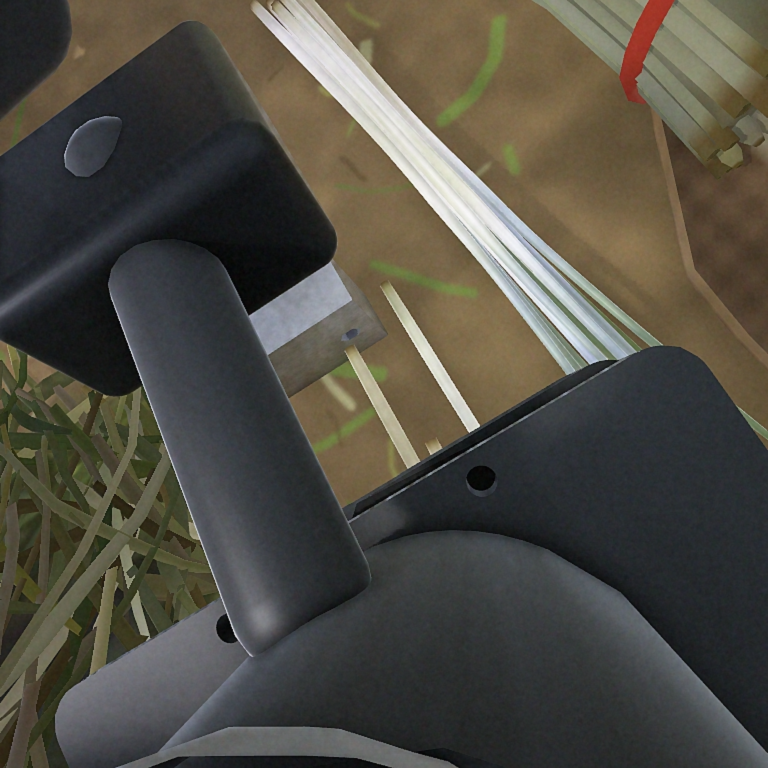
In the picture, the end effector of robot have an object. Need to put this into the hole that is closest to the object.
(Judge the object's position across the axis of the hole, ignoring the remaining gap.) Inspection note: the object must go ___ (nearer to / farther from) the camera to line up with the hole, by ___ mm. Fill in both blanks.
Nearer to, 4 mm

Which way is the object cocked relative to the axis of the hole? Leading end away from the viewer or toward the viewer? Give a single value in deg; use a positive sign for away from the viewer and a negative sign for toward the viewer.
-1
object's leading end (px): (349, 347)
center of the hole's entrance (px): (350, 334)
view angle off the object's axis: 71°
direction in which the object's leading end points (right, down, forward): [-0.49, -0.84, 0.24]
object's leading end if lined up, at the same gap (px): (353, 340)
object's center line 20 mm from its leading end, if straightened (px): (376, 395)
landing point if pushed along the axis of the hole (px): (346, 342)
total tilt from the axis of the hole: 1°
